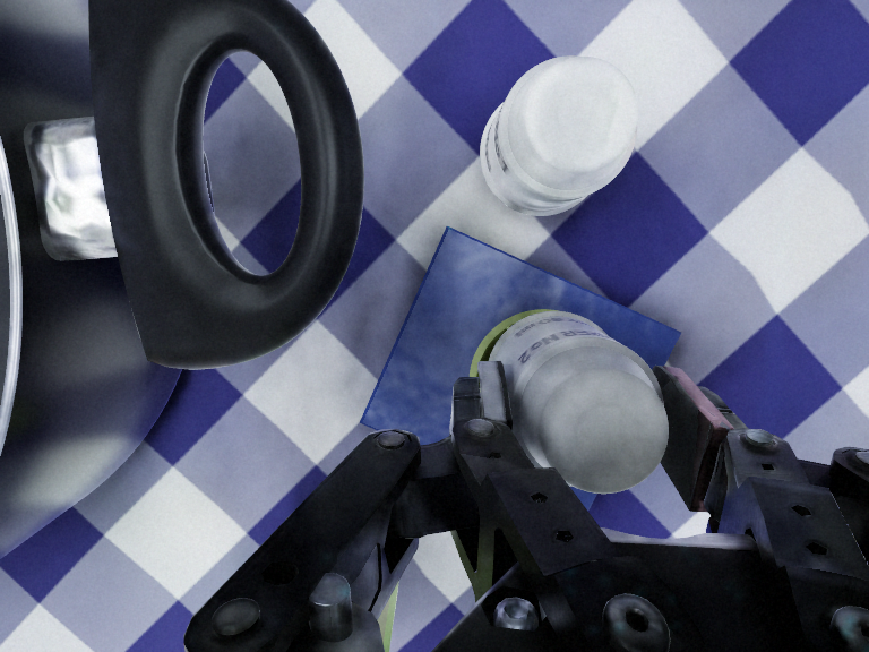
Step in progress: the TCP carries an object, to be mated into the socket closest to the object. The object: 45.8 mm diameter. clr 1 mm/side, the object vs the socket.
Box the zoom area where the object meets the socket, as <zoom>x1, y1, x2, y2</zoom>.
<zoom>370, 220, 630, 480</zoom>
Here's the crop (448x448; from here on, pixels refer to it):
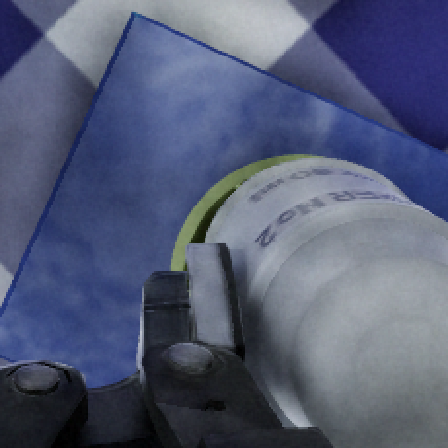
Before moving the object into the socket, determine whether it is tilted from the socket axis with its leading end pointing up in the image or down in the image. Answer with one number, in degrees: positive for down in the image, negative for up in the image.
3
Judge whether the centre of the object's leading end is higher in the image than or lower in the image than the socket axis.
Higher
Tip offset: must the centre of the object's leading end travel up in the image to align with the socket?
No
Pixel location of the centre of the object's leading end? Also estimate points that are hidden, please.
(315, 273)
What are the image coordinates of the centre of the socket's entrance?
(296, 279)
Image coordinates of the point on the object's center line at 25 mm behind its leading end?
(340, 298)
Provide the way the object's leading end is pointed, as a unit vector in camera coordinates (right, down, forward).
[0.03, -0.09, 1.00]
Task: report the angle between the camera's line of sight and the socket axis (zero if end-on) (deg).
16
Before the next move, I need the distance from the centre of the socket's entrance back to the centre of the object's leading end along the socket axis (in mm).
14.5
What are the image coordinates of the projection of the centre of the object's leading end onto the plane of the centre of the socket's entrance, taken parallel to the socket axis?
(304, 256)
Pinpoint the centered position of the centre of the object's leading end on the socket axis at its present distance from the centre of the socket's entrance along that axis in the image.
(307, 296)
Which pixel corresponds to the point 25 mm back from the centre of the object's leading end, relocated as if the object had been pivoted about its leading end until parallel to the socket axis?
(340, 307)
